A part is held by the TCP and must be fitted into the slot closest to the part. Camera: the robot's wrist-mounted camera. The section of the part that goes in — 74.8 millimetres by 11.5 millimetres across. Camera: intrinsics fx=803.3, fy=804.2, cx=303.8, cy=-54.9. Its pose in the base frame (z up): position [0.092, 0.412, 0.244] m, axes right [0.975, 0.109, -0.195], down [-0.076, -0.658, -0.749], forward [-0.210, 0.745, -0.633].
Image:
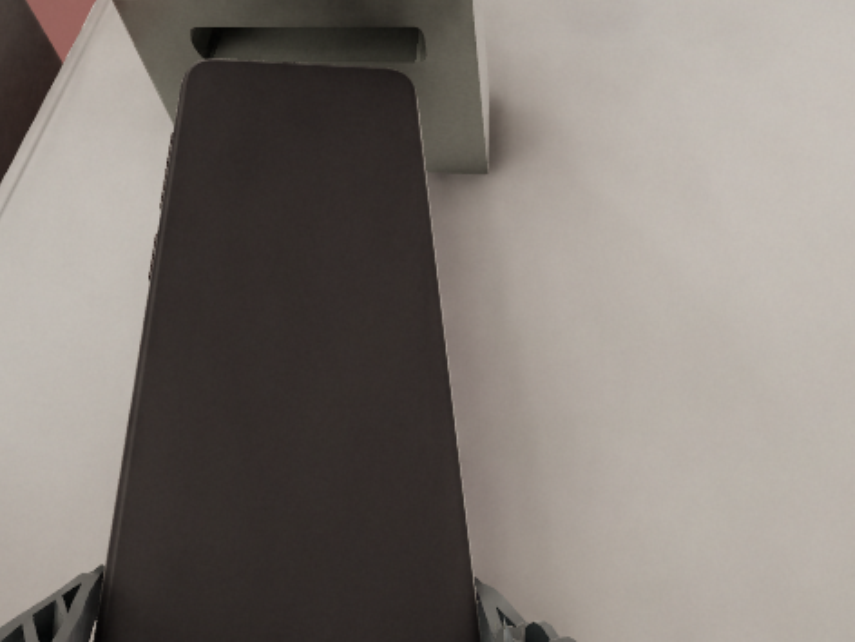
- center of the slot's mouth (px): [304, 44]
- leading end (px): [298, 70]
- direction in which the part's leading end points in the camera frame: [0.00, -0.67, 0.75]
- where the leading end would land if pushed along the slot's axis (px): [304, 44]
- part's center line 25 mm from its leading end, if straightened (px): [283, 134]

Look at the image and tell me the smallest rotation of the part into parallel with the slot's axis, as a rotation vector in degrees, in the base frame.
[-1, 0, -10]

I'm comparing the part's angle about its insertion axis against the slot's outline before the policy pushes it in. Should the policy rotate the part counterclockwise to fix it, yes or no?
Yes.

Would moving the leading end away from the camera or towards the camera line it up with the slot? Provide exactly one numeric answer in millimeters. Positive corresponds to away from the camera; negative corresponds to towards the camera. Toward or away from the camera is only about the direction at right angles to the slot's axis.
0.0

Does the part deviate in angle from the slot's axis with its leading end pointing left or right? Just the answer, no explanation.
left

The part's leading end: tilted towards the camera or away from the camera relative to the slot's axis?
away
